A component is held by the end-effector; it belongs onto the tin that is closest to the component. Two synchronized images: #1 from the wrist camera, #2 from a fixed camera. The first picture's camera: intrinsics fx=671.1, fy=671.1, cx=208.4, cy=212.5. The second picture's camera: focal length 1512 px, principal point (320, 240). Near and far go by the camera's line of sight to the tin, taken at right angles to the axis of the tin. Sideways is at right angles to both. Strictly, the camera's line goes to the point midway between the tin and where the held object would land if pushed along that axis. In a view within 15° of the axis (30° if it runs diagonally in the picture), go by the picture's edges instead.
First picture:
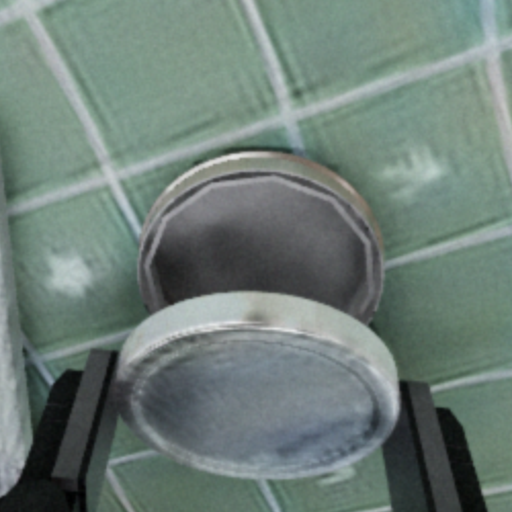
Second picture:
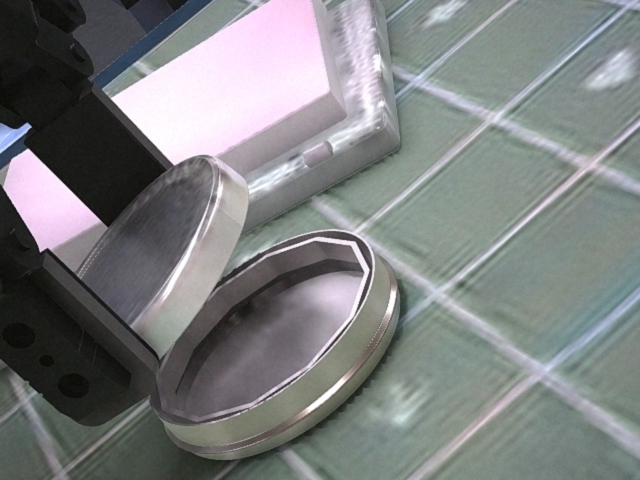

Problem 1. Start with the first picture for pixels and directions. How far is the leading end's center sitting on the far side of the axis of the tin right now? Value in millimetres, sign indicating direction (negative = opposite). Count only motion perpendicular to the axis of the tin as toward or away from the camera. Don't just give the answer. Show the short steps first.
The first picture: leading end at (255, 381), tin at (258, 281)
The second picture: leading end at (153, 290), tin at (258, 323)
Let g be the gap along the axis, d the offset away from the first picture's camera, and s the offset to the right in the first picture
s ≈ 0.0 mm
In the first picture it looks 24.2 mm out along the axis: 0.55 g + 0.83 d = 24.2
In the second picture it looks 20.9 mm out along the axis: 0.88 g + 0.15 d - 0.44 s = 20.9
Solving: g = 21.2 mm, d = 15.1 mm
Final answer: 15.1
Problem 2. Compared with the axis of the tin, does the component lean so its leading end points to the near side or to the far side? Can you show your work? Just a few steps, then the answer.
If it were straight, the component would be seen about 42° from end-on
It's seen about 57° from end-on
Its rear end leans 57 - 42 = 15° to the far side, so its leading end points to the near side
Final answer: Near side
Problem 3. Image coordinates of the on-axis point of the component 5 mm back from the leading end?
(254, 399)
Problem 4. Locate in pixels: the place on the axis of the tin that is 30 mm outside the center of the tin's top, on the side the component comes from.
(256, 356)
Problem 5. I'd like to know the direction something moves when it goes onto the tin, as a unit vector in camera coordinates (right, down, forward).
[0.08, -0.47, 0.88]
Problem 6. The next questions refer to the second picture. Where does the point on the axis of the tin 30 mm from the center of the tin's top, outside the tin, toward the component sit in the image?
(185, 231)
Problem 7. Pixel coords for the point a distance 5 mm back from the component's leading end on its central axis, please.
(137, 278)
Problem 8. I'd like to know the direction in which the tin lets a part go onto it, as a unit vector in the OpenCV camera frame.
[0.53, 0.72, 0.45]
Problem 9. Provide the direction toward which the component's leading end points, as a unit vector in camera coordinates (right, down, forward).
[0.73, 0.57, 0.37]
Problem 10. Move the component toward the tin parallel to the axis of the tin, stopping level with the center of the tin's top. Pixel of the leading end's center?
(205, 353)
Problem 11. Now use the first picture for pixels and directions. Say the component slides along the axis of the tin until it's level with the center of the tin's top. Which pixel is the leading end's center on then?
(257, 327)
